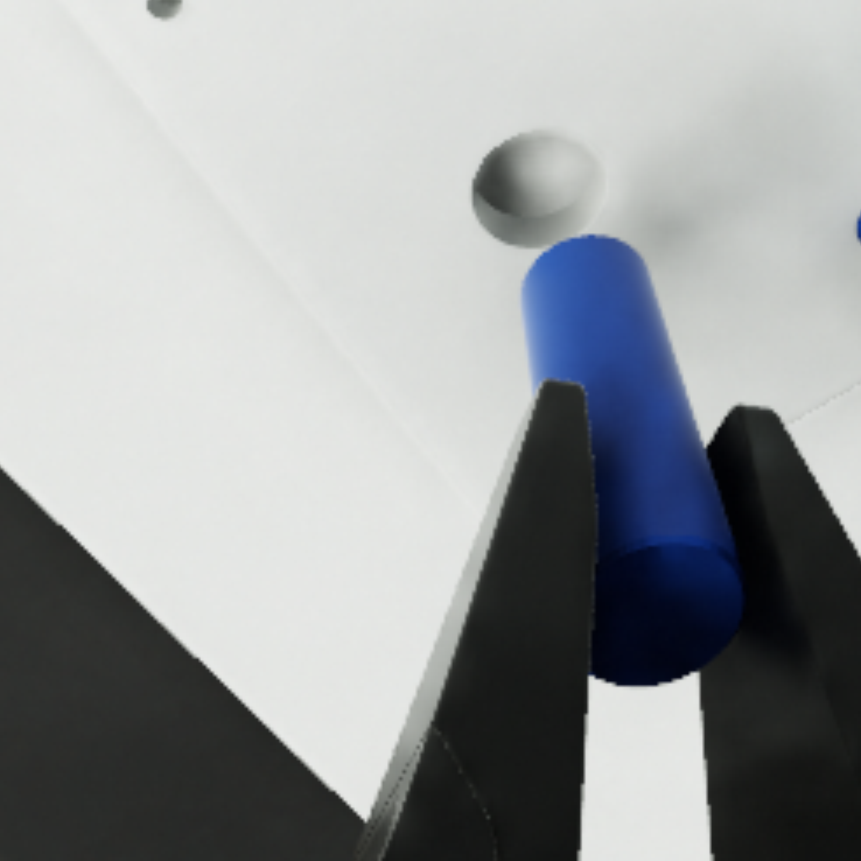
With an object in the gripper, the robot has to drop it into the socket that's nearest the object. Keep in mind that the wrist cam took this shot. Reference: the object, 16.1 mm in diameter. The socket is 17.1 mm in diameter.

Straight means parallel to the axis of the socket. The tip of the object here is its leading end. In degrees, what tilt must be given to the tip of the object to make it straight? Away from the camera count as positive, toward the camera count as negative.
-2.9°
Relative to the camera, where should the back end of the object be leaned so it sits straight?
Away from the camera
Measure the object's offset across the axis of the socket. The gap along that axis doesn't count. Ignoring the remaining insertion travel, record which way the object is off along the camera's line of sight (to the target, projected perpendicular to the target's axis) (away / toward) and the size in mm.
Away, 7.7 mm
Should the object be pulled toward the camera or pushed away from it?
pulled
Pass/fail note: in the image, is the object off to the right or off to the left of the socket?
Off to the right
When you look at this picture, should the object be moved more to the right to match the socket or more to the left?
left
